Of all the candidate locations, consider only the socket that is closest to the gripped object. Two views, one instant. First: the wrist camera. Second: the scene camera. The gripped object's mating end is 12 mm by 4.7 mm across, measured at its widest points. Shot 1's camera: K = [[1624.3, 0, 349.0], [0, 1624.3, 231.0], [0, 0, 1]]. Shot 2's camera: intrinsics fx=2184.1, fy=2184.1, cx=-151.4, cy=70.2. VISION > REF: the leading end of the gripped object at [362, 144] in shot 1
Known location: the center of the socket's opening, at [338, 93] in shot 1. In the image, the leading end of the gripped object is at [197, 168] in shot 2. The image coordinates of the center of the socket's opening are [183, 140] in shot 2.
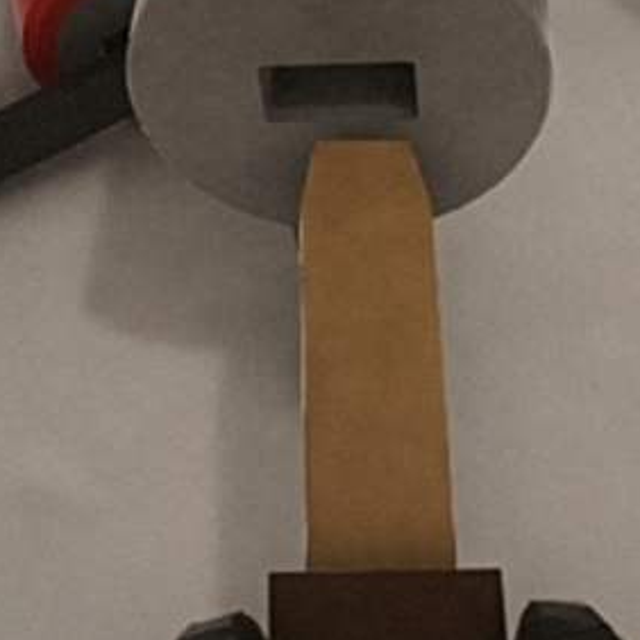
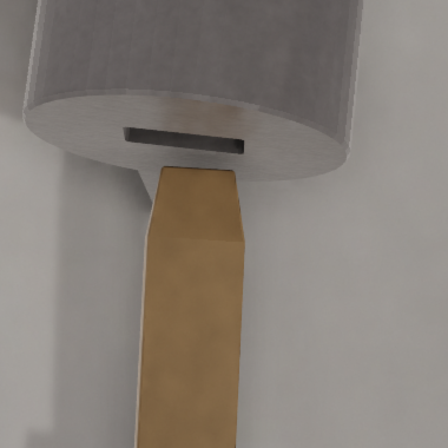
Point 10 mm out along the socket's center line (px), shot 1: [333, 169]
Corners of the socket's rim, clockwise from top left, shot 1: [256, 66], [414, 61], [418, 119], [265, 123]
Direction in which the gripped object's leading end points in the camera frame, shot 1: [-0.03, -0.83, 0.56]
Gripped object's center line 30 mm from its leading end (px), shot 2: [186, 410]
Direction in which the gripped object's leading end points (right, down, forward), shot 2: [0.07, -0.99, 0.13]
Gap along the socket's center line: 2.2 mm
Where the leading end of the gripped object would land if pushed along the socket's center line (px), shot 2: [199, 151]
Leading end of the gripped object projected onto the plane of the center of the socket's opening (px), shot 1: [362, 128]
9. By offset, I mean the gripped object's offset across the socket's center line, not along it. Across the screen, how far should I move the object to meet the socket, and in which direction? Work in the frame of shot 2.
2.1 mm to the left
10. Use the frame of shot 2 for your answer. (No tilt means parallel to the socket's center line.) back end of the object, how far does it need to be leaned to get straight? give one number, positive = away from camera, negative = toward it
-8°
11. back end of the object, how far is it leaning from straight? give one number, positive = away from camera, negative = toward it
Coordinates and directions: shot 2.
+8°
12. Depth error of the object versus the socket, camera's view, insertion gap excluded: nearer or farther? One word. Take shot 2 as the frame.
farther
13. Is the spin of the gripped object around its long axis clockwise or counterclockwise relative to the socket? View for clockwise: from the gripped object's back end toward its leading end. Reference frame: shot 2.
Clockwise
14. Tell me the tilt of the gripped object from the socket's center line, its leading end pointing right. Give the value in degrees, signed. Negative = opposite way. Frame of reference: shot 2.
-4
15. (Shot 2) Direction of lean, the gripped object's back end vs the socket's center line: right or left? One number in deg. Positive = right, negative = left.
4
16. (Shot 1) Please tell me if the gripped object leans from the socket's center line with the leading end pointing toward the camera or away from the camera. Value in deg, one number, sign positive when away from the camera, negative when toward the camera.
-7
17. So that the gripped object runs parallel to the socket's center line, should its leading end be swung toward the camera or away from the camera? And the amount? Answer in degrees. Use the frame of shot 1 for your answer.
Away, 7°
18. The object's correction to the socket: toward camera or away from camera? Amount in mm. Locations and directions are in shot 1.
Toward camera, 4.5 mm.
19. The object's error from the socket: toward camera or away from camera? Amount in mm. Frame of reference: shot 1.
Away from camera, 4.5 mm.
